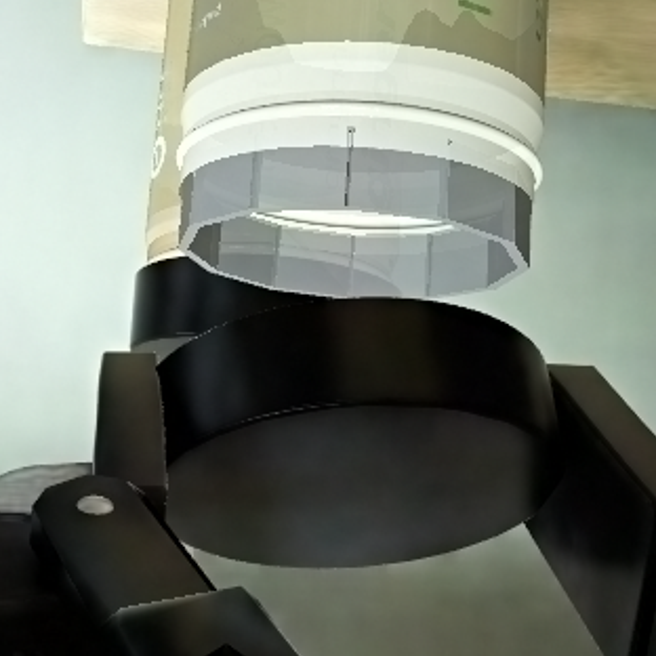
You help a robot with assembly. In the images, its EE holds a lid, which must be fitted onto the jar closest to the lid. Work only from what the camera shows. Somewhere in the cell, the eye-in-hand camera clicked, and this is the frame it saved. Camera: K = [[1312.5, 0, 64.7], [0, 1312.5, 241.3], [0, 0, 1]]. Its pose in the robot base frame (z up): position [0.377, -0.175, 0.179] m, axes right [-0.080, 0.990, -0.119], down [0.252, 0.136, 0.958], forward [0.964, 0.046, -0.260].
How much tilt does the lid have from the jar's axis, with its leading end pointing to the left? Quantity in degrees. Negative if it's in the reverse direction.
9.6
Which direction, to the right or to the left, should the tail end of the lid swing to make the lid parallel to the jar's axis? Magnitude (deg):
left, 9.6°
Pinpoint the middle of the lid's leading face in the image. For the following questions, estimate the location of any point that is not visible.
(338, 400)
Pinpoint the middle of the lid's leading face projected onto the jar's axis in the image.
(338, 399)
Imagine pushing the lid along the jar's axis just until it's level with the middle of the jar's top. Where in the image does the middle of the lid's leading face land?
(347, 259)
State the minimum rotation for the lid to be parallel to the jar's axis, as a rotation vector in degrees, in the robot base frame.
[5, 20, 0]
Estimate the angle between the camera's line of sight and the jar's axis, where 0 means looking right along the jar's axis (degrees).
74.5°
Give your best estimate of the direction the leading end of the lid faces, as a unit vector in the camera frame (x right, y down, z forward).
[0.01, -0.82, 0.57]
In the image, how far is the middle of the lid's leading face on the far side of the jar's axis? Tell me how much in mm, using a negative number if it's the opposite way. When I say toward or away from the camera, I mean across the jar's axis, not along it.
0.5
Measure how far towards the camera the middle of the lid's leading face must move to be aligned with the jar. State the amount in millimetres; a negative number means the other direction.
0.5
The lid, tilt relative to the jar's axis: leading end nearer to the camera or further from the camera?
further
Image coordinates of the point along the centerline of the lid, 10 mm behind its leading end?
(347, 473)
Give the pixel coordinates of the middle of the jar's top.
(347, 258)
